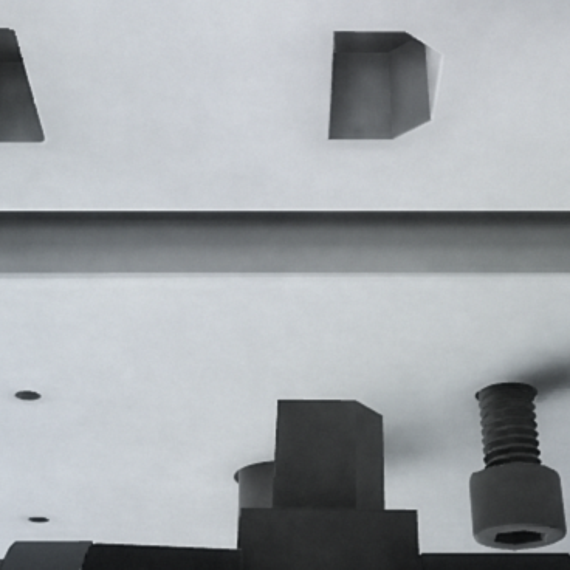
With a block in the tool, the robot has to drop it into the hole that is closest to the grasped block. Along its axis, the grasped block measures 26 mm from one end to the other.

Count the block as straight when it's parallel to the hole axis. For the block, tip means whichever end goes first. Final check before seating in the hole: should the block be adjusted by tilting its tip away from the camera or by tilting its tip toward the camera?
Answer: It should be adjusted by tilting its tip 14° toward the camera.

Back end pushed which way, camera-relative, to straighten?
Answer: Away from the camera.

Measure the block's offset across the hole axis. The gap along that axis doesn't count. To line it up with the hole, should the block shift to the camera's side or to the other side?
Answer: the camera's side

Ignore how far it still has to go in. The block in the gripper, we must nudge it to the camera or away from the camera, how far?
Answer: To the camera, 1.5 mm.

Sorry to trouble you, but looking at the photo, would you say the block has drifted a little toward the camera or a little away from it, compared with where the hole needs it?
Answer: away

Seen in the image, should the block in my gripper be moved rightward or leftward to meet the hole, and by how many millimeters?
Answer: Rightward, 5.5 mm

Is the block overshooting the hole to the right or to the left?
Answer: left

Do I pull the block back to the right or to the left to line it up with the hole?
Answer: right
